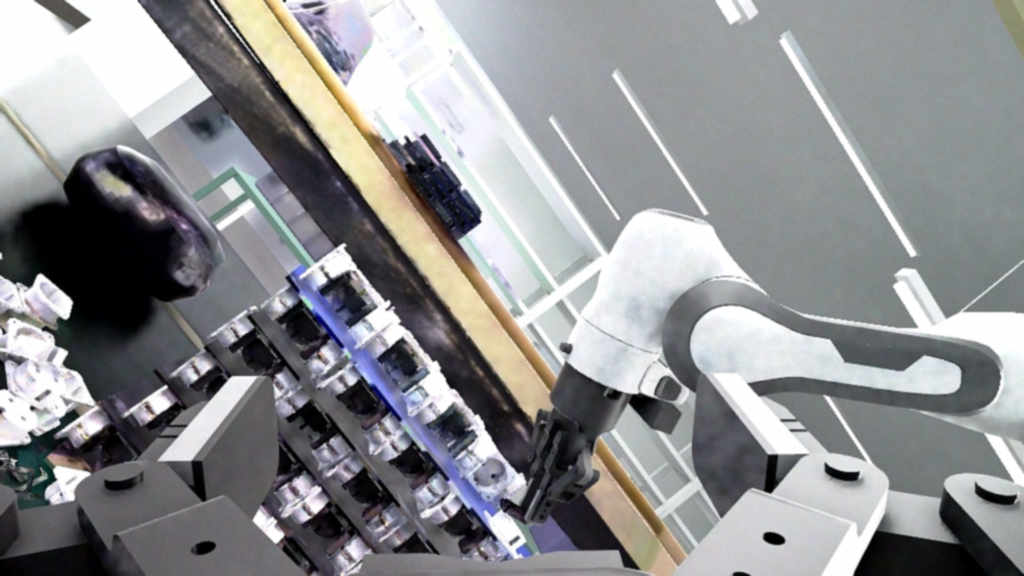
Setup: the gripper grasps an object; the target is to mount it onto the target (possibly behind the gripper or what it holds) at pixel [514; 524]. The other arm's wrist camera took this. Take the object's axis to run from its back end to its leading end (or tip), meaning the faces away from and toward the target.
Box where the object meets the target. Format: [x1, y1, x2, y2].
[450, 460, 550, 560]
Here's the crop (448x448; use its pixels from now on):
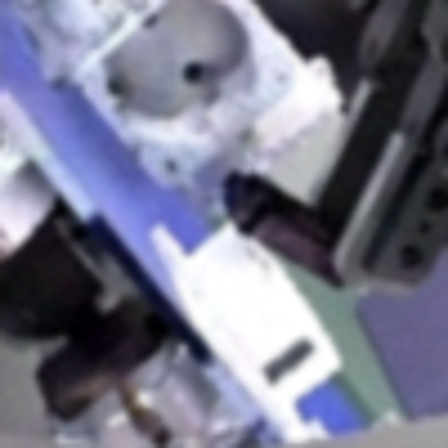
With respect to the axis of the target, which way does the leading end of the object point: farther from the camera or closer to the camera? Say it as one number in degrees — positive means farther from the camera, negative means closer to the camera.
+14
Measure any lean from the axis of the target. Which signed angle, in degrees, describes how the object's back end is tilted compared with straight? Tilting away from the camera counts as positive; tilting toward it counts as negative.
-14°
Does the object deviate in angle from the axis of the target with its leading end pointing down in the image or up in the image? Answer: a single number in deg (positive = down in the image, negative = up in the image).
+13
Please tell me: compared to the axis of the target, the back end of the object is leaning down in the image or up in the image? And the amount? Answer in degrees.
13 deg up
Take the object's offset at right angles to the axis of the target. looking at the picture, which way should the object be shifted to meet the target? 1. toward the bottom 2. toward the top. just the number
1
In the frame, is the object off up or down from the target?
up
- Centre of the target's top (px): [287, 291]
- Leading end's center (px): [280, 239]
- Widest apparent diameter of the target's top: 182 px
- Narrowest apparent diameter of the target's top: 17 px
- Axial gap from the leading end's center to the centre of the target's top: 6.3 mm
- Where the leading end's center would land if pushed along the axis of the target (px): [259, 256]
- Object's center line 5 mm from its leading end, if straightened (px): [297, 225]
